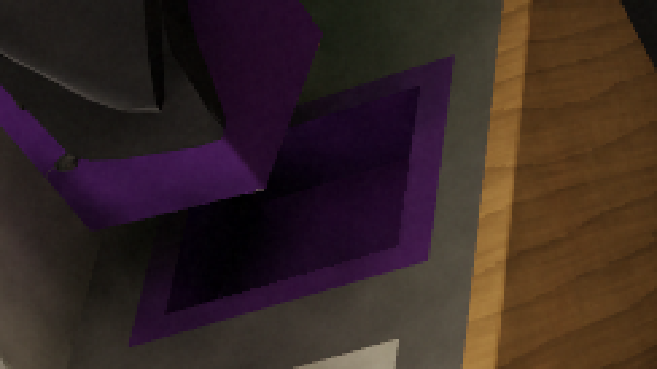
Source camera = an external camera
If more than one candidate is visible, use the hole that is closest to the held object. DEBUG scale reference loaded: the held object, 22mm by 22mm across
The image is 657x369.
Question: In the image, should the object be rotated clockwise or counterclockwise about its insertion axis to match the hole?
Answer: counterclockwise

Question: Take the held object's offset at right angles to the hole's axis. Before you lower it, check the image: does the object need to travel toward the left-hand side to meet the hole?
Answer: No

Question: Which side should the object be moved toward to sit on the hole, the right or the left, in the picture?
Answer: right

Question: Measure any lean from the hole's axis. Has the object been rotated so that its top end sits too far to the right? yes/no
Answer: no

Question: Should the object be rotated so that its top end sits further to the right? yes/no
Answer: yes

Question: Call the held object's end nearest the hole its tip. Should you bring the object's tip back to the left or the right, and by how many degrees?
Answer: The left, 6°

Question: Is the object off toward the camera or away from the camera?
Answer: away from the camera
